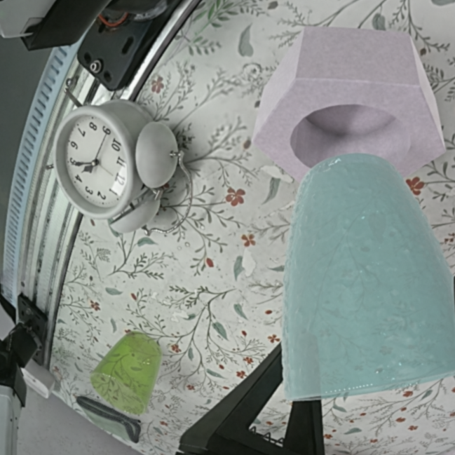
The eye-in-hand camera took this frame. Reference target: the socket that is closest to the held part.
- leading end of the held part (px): (349, 186)
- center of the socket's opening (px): (350, 145)
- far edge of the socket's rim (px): (350, 177)
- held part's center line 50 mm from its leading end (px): (365, 277)
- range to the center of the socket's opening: 19.3 cm
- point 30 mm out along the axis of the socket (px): (350, 190)
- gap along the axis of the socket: 31 mm
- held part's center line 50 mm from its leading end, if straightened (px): (349, 282)
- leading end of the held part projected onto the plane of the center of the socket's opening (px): (349, 139)

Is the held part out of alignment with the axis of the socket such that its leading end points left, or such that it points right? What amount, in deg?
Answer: left, 8.0°

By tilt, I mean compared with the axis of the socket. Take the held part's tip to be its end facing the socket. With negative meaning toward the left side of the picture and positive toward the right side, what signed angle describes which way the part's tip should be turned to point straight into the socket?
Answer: +8.0°

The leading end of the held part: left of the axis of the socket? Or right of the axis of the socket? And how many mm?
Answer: 0 mm

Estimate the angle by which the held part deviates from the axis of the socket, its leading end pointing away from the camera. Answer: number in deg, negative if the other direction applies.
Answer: 7.2

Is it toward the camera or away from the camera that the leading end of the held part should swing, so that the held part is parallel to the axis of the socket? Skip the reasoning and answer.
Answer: toward

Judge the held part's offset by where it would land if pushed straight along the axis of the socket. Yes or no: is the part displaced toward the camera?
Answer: Yes

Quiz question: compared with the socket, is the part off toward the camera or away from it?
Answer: Toward it
